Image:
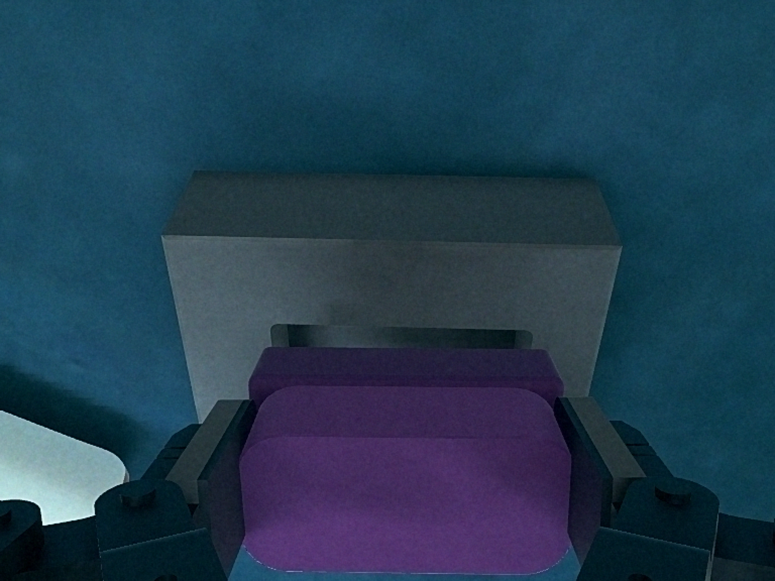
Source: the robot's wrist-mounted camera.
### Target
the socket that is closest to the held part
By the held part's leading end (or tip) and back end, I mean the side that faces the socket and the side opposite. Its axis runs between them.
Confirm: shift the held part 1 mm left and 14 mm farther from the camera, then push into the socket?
No. Tilt the held part's back end 19° farther from the camera, pivoting on its leading end. Then make that move, and push it straight in.
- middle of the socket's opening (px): [400, 377]
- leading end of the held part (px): [404, 412]
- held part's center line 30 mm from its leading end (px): [405, 482]
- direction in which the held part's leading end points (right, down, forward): [0.02, -0.30, 0.95]
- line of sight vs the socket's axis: 43°
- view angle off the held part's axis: 27°
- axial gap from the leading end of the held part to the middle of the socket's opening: 27 mm
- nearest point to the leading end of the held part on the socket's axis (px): [397, 452]
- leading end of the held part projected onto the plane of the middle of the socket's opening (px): [406, 338]
